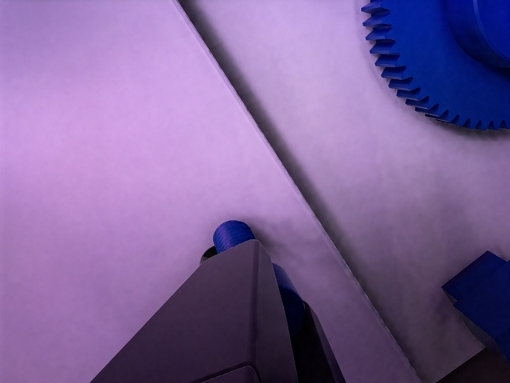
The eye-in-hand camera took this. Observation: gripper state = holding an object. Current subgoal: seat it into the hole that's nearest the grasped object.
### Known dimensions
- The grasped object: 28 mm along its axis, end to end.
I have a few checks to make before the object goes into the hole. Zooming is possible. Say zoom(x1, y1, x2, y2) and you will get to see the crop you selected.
zoom(160, 150, 340, 330)
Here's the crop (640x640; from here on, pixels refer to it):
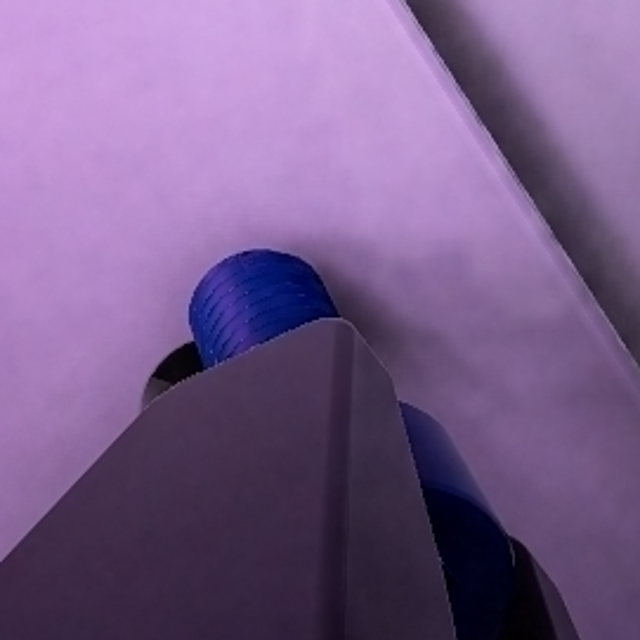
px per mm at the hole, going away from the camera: 15.0
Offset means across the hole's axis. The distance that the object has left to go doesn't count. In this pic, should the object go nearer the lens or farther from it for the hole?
Farther
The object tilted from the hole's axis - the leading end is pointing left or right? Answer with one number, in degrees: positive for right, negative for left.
-0.6
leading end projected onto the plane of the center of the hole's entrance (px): (251, 293)
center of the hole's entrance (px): (217, 407)
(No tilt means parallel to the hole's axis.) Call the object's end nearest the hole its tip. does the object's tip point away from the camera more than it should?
no
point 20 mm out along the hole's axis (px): (272, 571)
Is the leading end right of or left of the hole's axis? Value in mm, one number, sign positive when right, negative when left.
4
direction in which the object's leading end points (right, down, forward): [-0.25, -0.38, 0.89]
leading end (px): (257, 307)
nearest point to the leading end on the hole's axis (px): (222, 423)
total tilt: 7.5°
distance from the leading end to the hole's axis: 7 mm
